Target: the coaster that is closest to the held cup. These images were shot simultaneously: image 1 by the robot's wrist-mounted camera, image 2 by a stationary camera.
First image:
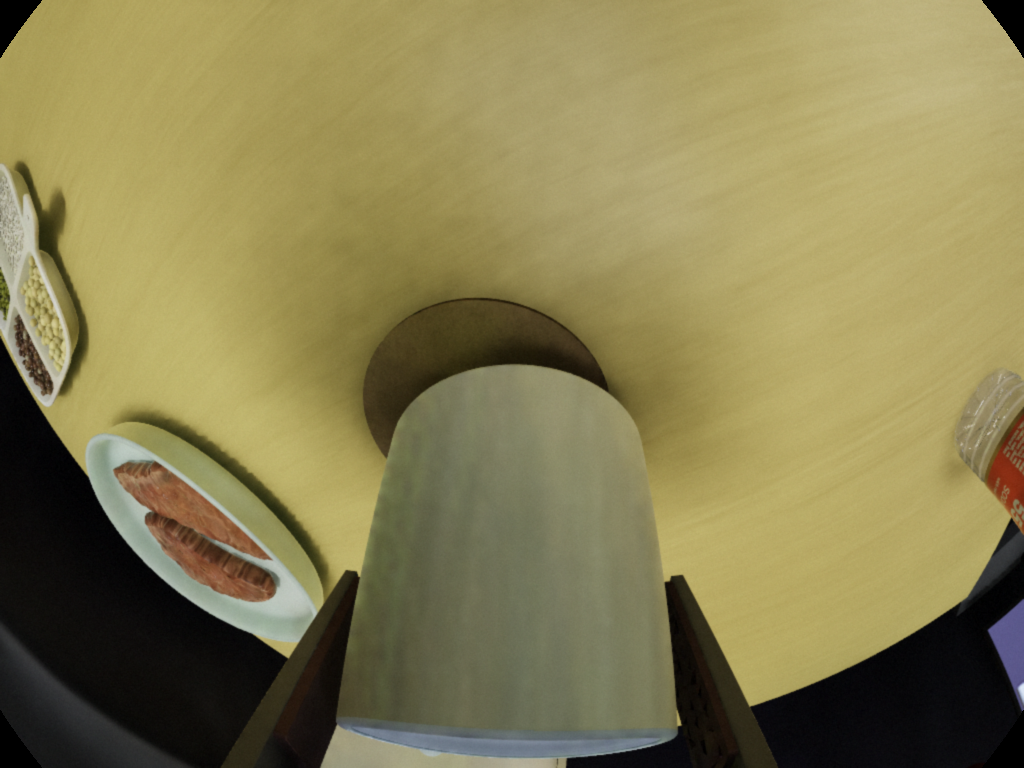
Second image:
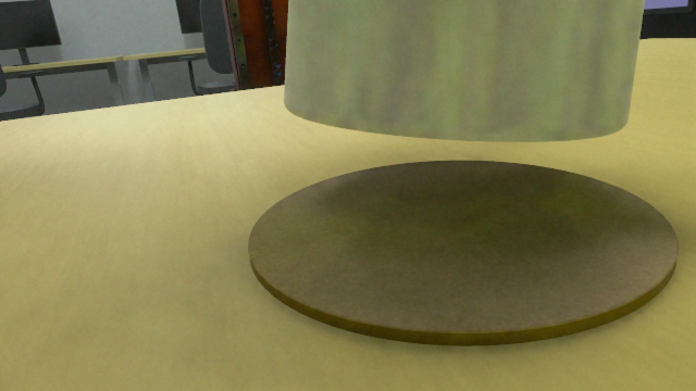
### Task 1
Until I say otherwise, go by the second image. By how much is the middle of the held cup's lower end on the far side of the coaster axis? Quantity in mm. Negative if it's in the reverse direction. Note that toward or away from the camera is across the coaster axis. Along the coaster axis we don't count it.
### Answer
+15.1
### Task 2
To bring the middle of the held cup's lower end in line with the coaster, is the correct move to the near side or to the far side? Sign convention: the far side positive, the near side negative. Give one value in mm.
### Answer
-15.1
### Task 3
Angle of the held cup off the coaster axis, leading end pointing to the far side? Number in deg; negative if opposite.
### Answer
-3
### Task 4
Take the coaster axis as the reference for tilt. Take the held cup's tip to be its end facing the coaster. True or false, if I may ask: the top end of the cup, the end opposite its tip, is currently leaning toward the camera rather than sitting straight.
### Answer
False
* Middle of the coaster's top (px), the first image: (482, 423)
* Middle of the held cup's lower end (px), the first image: (516, 466)
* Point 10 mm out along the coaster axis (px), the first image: (479, 438)
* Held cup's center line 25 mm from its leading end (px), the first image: (514, 526)
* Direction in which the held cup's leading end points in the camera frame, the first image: [0.03, -0.59, 0.81]
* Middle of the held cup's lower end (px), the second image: (444, 112)
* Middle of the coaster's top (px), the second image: (444, 213)
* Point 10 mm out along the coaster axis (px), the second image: (443, 176)
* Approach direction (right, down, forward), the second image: [0.09, 0.94, 0.33]
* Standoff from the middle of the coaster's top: 23.3 mm
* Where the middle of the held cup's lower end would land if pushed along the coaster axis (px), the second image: (446, 193)
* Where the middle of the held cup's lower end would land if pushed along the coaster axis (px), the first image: (521, 427)
